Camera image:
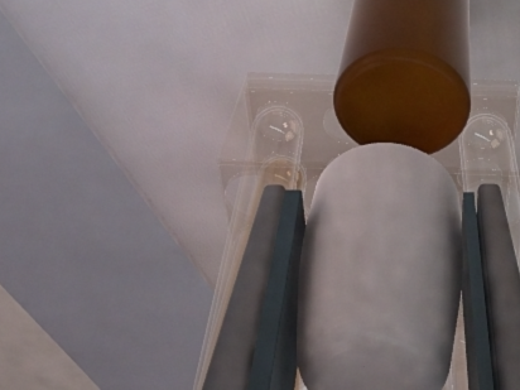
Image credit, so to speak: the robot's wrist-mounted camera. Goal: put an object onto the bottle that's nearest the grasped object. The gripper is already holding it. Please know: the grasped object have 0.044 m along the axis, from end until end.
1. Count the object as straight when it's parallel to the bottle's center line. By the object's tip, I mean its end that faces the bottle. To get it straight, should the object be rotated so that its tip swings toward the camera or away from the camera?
Toward the camera

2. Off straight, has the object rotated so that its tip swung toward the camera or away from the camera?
Away from the camera

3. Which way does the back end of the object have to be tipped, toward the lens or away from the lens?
Away from the lens

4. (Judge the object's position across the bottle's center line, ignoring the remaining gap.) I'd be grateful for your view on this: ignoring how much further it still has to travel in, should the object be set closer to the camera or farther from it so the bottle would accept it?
closer

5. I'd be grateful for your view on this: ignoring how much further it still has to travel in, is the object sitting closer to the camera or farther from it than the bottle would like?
farther

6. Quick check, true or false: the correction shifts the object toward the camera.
True

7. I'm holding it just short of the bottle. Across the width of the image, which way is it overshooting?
To the left.
